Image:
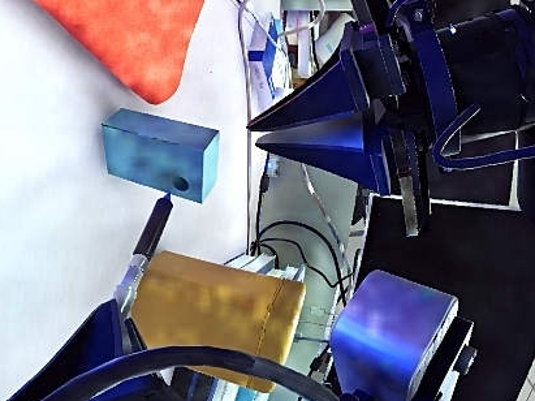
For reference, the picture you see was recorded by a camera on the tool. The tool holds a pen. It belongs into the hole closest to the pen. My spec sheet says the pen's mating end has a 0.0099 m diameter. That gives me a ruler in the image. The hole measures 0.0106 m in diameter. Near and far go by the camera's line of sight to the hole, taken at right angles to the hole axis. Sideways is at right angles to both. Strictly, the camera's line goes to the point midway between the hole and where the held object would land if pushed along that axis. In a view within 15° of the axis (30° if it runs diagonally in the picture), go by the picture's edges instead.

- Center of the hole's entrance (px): (180, 183)
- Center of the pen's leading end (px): (169, 192)
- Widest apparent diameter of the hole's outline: 18 px
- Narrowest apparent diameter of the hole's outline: 13 px
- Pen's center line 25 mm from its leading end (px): (157, 221)
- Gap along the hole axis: 6.1 mm
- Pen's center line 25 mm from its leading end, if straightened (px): (148, 219)
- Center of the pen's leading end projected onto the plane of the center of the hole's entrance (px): (174, 186)
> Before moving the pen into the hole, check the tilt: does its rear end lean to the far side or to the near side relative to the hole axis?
Near side
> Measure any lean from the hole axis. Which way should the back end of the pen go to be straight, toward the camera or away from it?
Away from the camera, by 6°.
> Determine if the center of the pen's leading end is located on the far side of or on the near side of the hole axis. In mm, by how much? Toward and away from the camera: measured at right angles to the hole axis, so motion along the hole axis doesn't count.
4.9 mm to the far side
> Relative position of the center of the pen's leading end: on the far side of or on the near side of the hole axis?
Far side
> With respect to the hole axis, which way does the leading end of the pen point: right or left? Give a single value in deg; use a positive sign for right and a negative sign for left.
-11
